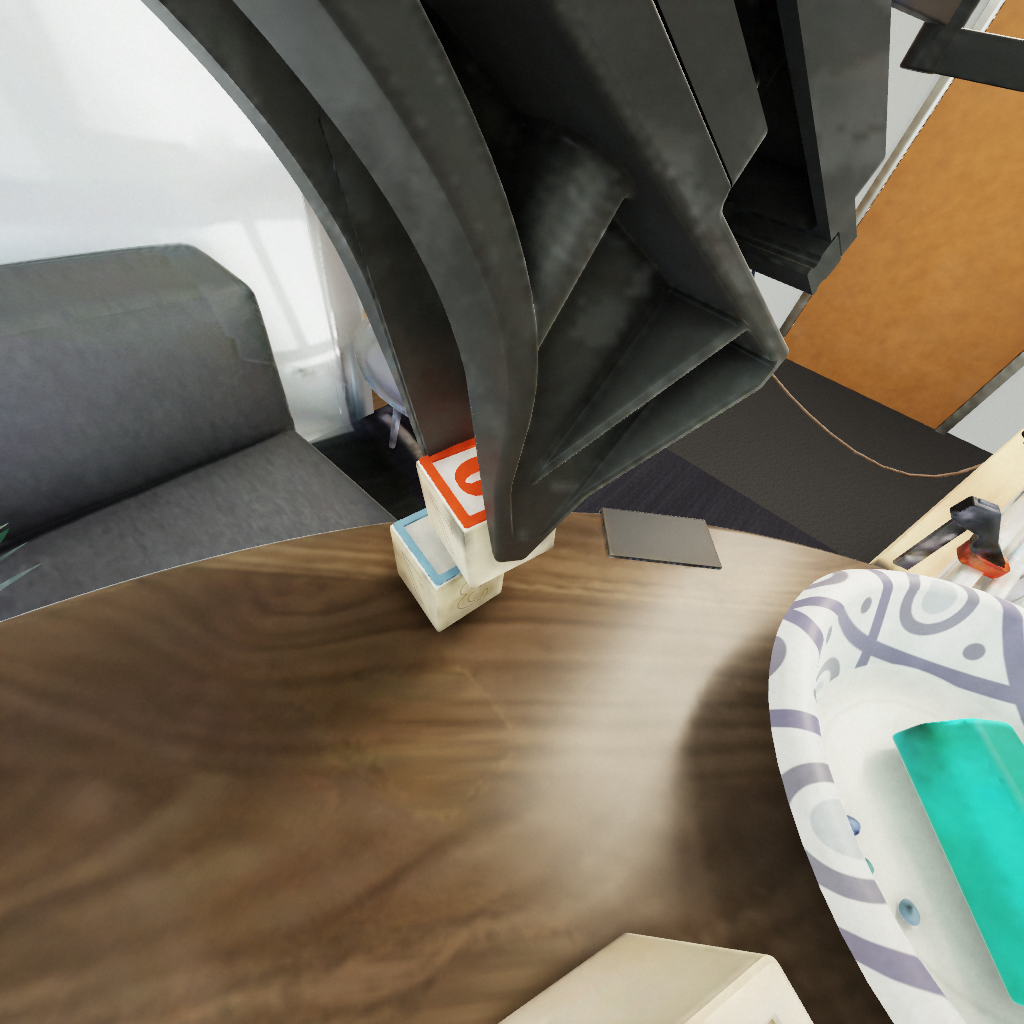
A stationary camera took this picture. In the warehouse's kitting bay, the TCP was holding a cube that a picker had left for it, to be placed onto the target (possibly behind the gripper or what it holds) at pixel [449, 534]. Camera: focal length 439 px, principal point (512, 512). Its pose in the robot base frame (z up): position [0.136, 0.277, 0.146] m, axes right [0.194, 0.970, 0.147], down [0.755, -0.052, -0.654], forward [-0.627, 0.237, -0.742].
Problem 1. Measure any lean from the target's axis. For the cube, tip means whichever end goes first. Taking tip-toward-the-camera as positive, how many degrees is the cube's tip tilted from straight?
-2 degrees

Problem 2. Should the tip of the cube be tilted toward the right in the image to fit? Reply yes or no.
no

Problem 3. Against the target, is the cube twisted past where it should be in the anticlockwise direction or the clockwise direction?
clockwise

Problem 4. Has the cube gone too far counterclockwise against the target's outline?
No

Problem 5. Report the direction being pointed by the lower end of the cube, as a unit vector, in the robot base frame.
[-0.01, 0.11, -0.99]

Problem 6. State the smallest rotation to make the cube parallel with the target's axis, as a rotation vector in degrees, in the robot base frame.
[-6, -1, 0]

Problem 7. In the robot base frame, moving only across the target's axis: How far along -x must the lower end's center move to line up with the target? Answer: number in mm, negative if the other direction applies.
4

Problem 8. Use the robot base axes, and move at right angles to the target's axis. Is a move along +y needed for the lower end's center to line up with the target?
no

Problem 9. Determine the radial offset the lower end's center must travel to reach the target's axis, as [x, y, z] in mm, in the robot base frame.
[-4.5, -12.8, 0.0]

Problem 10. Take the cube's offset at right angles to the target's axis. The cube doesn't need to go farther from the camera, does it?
Yes, it does.
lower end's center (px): (490, 535)
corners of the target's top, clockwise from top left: (389, 522), (459, 491), (508, 546), (436, 585)
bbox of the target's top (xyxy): [389, 491, 508, 585]
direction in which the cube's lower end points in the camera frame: [-0.04, 0.64, 0.77]
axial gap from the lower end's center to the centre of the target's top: 4 mm
